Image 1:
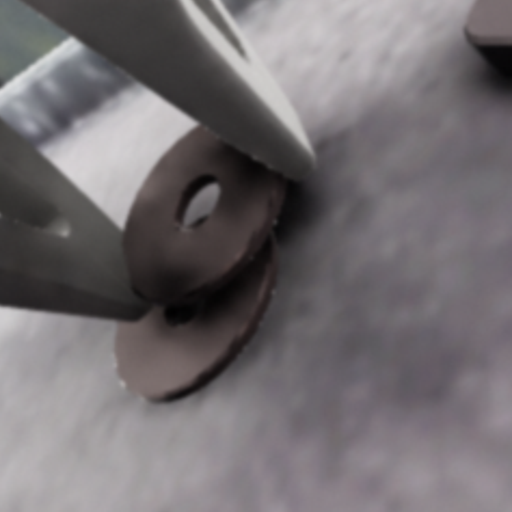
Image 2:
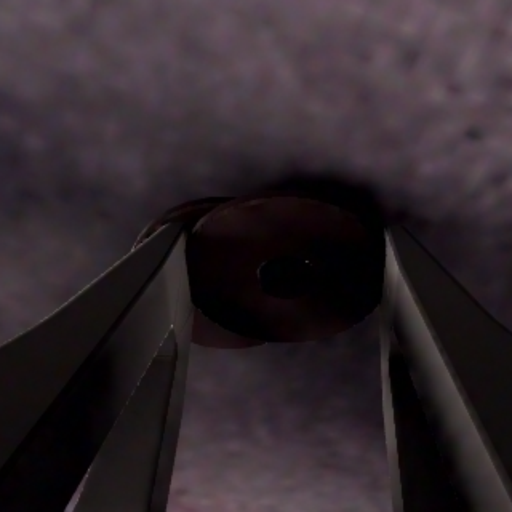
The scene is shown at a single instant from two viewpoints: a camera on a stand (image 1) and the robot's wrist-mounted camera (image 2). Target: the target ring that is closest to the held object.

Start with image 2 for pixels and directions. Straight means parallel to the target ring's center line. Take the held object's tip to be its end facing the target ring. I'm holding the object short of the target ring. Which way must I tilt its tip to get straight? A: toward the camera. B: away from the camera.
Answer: B
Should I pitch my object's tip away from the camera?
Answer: Yes.
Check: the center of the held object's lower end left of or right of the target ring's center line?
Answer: Right
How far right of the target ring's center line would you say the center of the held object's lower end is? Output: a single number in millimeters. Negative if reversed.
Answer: +8.5
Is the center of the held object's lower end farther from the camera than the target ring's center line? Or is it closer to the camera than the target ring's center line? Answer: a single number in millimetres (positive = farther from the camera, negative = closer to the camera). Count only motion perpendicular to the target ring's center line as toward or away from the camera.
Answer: -7.8
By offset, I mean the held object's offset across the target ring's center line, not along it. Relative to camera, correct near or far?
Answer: Far
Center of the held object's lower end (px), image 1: [206, 210]
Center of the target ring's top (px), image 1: [187, 298]
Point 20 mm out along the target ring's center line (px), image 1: [77, 220]
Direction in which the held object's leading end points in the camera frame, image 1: [0.64, 0.47, 0.60]
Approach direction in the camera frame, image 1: [0.66, 0.53, 0.54]
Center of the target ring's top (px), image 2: [227, 282]
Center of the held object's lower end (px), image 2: [287, 266]
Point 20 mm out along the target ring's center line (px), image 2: [213, 389]
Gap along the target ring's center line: 4.3 mm
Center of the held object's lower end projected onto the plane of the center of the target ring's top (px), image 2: [288, 247]
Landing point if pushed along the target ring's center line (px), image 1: [228, 226]
